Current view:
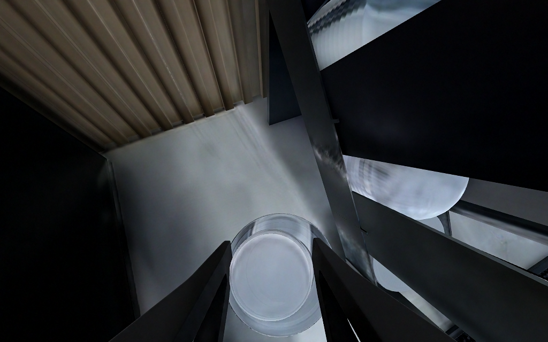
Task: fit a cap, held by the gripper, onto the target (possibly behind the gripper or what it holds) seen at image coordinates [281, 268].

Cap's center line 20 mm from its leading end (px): (273, 273)
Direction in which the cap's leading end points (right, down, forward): [-0.03, 0.29, 0.96]

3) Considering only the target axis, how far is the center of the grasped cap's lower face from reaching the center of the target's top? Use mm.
Hard to tell when looking along the axis: about 2 to 16 mm. A look from the side would help.
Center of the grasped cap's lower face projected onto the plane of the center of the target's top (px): (272, 267)

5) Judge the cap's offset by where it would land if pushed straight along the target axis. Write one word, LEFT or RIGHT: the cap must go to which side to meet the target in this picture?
RIGHT

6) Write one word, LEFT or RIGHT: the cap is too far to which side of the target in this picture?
LEFT

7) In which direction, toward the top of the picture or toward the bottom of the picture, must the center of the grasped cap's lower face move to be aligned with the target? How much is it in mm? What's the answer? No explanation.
Down, 0.6 mm

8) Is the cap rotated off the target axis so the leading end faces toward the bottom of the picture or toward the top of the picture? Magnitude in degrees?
Up, 8°

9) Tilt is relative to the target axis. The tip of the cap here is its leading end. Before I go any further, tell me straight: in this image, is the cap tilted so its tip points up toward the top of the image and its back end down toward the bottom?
Yes
